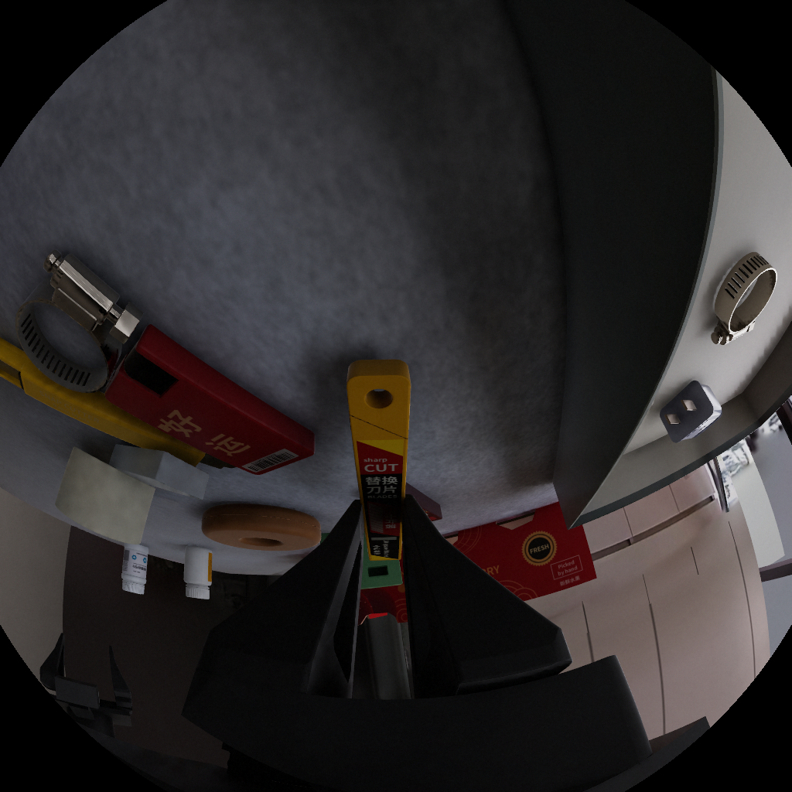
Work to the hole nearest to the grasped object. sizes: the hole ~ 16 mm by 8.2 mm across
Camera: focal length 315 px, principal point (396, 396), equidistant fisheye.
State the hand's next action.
Swing the grasped object's tail end 4° to the right and 15° toward the bottom of the picture, pivoting on its leading end. Roll it 6° anticlockwise, as seen from its tail end. Move the grasped object 0.7 mm toward the top of the picture. Then push it straight in.
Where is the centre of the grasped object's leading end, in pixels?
(384, 553)
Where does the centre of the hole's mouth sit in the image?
(378, 571)
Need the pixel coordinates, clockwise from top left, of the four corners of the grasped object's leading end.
(369, 547), (400, 546), (401, 560), (369, 560)
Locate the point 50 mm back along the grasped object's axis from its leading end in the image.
(382, 499)
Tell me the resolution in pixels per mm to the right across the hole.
1.2
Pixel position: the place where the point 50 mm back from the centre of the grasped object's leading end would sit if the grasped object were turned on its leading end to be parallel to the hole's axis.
(392, 533)
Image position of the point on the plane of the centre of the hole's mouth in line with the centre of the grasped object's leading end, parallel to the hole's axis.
(378, 571)
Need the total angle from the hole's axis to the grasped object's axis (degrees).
16°
